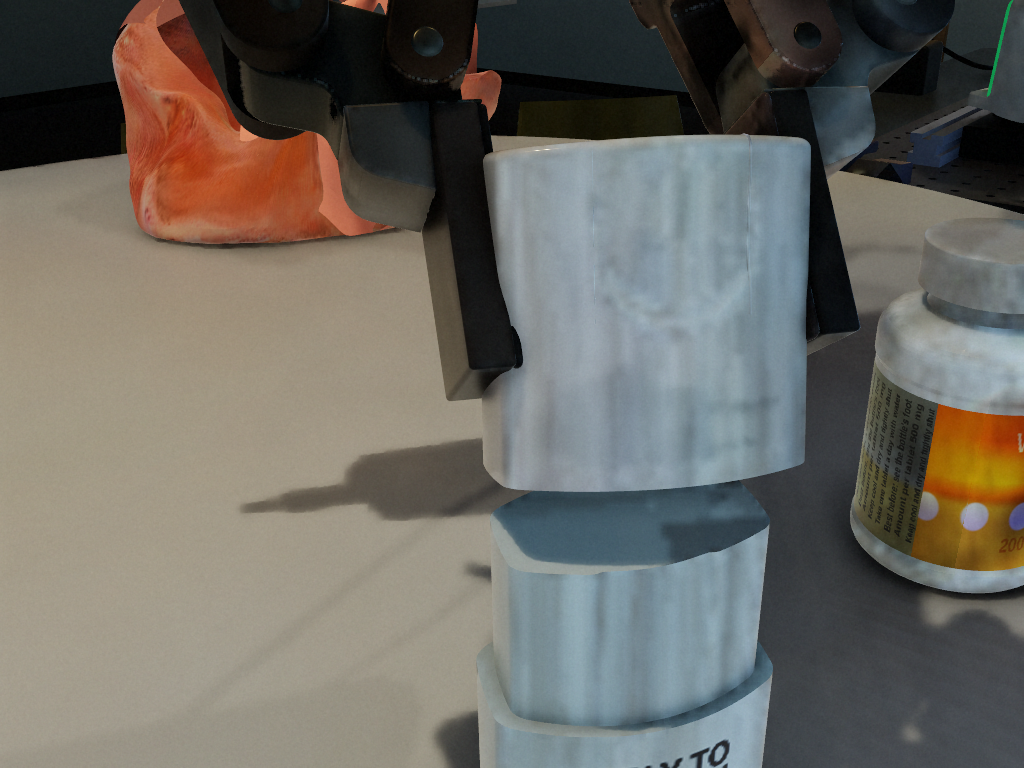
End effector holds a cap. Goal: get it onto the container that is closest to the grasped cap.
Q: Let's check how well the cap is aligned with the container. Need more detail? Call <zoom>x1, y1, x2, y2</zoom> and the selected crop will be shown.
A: <zoom>270, 30, 890, 650</zoom>
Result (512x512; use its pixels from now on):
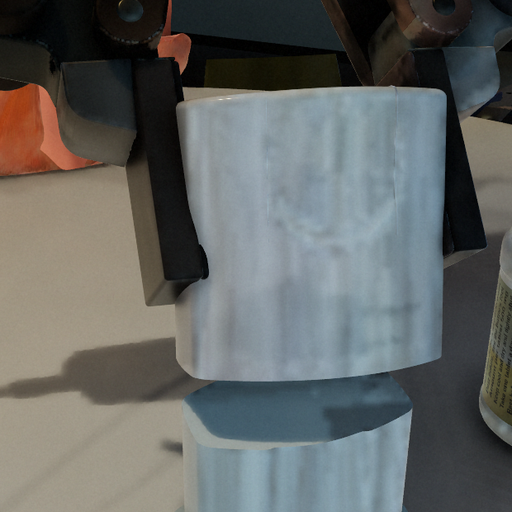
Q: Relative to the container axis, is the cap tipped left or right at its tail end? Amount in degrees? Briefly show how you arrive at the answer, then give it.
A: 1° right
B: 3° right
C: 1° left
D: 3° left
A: Bottom at (307, 357)
30 mm back along its center line: (303, 186)
If it were straight, that would be at (313, 196)
The difference has a component of 10.4 px left
At about 6.12 px/mm, that's 10.4 / 6.12 = 1.7 mm
Its tail end leans asin(1.7 / 30) = 3° that way, so its bottom points right
Answer: D
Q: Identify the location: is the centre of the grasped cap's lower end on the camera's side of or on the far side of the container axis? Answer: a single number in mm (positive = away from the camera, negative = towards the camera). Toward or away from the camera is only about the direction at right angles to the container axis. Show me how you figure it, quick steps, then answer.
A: Bottom at (307, 357), container at (295, 401)
Gap along the axis ≈ 6.7 mm
Pushed straight on, it lands at (305, 389)
Its miss has a component of 11.5 px away from the camera
Scale that way ≈ 3.11 px/mm
Offset = 11.5 / 3.11 = 3.7 mm
Answer: 3.7
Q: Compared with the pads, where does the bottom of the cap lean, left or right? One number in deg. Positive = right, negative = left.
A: -1
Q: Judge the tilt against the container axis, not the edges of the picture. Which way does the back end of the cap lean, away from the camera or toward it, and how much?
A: Away from the camera, 16 degrees.
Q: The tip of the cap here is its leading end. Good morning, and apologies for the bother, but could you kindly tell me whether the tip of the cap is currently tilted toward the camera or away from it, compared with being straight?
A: Toward
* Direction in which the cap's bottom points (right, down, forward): [0.04, 0.98, 0.17]
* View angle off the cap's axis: 76°
